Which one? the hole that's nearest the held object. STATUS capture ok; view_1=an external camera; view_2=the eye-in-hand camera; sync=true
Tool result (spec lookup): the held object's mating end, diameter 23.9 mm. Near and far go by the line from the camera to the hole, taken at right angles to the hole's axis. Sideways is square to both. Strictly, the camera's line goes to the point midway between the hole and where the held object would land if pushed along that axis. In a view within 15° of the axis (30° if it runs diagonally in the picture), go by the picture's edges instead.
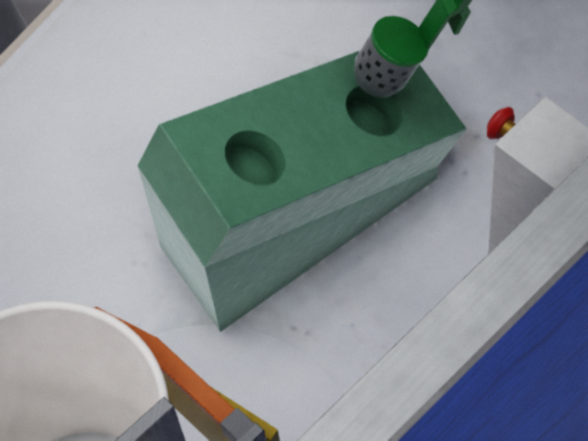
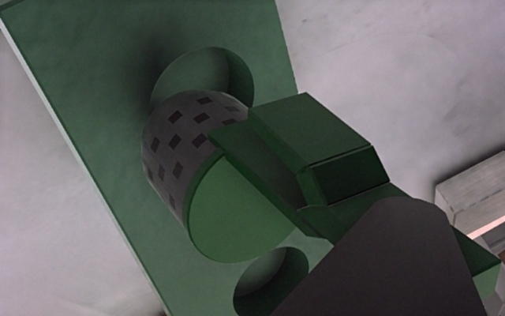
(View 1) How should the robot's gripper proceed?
Move the held object 7 mm right and 6 mm towards the camera. Then guide it straight in.
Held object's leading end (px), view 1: [375, 78]
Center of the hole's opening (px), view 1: [374, 110]
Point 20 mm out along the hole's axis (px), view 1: [392, 83]
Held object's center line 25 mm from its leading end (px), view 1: [398, 43]
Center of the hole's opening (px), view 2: [204, 103]
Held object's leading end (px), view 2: [187, 135]
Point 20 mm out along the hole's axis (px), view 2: [249, 140]
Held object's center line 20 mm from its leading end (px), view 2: [233, 181]
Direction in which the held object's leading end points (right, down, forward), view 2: [-0.50, -0.44, 0.75]
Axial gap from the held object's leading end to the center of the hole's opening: 11 mm
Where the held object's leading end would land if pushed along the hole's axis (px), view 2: [166, 115]
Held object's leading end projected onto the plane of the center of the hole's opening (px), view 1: [366, 92]
